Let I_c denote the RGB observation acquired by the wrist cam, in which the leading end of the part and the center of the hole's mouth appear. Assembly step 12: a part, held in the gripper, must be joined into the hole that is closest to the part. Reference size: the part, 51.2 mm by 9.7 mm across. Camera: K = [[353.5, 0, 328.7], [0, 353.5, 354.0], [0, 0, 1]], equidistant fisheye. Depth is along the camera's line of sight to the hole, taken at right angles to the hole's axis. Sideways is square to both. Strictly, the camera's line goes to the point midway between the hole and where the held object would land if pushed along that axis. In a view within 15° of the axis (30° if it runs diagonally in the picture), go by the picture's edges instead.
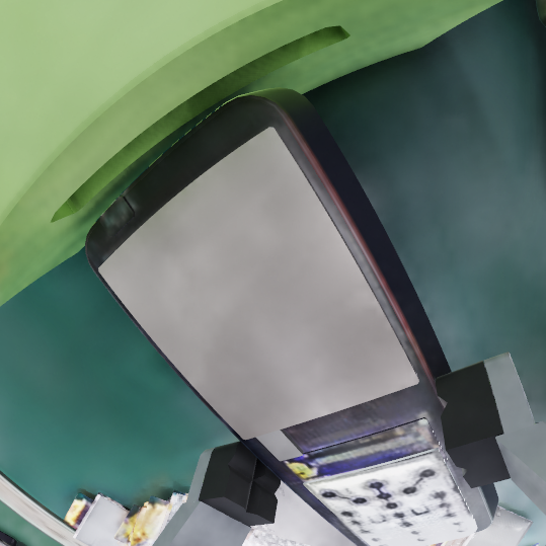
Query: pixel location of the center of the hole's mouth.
[188, 111]
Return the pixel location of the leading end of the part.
[161, 160]
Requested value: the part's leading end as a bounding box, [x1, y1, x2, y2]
[83, 80, 273, 233]
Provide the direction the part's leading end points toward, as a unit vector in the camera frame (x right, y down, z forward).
[-0.50, -0.73, -0.47]
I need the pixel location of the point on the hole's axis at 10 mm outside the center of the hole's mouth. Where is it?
[223, 166]
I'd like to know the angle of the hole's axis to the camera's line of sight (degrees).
76°
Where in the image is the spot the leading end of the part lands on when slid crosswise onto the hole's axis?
[195, 122]
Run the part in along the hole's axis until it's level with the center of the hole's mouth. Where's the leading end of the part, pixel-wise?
[154, 151]
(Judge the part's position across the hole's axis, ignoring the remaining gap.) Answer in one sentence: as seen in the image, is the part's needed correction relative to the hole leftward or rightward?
Its needed correction is rightward.
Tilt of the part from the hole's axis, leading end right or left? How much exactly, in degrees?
Left, 1°
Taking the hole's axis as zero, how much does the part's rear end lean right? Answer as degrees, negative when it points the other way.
1
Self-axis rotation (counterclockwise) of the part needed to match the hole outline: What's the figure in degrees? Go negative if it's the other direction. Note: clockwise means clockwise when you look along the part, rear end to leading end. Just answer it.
-14
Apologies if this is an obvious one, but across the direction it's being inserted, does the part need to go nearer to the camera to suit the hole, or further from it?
nearer
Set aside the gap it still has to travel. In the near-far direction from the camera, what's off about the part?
It's too far from the camera.
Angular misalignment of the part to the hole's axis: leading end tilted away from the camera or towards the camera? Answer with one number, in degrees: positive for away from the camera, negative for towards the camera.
4
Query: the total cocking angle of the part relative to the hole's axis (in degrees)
4°
